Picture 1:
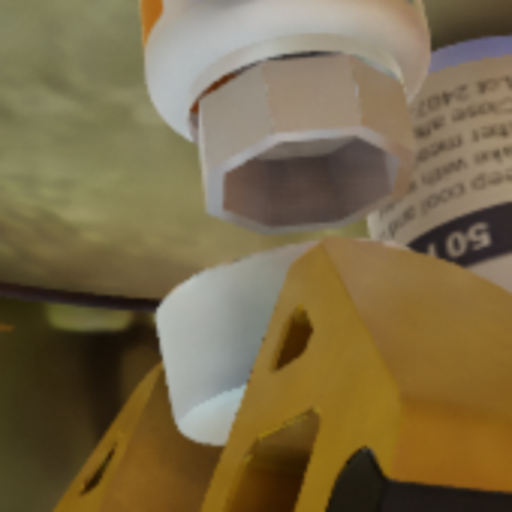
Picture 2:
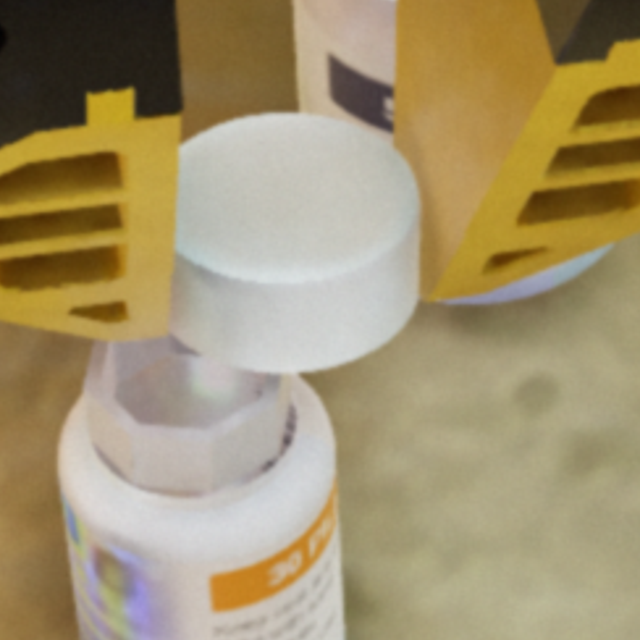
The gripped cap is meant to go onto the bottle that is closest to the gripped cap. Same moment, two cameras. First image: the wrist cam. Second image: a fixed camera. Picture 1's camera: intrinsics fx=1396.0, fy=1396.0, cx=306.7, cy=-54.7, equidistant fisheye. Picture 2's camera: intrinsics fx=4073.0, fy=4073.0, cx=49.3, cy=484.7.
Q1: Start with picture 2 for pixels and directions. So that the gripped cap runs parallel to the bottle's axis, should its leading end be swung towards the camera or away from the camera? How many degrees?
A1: away, 7°
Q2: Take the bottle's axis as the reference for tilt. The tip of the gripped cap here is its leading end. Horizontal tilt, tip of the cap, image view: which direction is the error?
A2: Left
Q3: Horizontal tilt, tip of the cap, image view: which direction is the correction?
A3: Right
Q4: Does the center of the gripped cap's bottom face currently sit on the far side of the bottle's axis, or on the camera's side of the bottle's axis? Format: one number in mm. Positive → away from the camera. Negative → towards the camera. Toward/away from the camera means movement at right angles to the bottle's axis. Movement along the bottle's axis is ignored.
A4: 3.8
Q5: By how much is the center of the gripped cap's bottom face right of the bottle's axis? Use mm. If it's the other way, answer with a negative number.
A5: 9.3
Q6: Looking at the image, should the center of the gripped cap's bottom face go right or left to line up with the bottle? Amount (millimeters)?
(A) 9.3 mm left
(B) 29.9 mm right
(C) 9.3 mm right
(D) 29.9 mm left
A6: A
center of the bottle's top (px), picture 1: [308, 184]
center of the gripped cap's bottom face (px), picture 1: [288, 290]
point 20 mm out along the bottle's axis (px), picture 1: [344, 404]
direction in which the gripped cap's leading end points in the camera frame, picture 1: [-0.21, -0.82, 0.53]
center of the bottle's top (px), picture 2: [187, 365]
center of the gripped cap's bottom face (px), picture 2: [285, 288]
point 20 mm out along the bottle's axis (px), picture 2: [173, 211]
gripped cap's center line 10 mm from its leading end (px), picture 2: [283, 201]
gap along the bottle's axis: 5.1 mm
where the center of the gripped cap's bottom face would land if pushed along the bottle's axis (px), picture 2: [287, 326]
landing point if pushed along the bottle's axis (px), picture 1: [280, 239]
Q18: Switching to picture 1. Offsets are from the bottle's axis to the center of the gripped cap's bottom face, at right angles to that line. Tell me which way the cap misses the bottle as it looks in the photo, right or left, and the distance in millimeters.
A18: Left, 3.1 millimeters
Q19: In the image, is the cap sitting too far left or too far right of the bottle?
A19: Left
